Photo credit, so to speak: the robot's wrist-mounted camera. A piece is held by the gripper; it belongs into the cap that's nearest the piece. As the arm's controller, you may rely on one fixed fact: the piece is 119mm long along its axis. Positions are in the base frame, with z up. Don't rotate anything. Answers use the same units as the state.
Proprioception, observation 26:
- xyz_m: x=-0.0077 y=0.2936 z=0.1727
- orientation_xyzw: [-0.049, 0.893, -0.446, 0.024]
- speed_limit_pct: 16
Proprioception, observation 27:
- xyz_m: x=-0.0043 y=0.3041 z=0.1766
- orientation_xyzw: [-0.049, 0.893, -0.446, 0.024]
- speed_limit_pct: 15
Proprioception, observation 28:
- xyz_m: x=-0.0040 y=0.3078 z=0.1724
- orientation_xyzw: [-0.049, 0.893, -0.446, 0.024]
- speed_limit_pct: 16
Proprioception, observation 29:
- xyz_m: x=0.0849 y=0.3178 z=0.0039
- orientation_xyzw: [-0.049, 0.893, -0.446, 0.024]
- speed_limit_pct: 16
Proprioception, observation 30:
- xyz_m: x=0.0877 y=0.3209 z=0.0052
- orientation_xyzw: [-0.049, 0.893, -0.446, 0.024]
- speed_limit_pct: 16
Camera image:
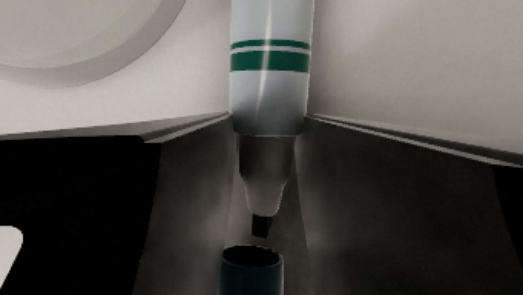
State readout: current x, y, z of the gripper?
x=0.0877 y=0.3209 z=0.0052
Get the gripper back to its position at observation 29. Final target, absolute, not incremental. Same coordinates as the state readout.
x=0.0849 y=0.3178 z=0.0039
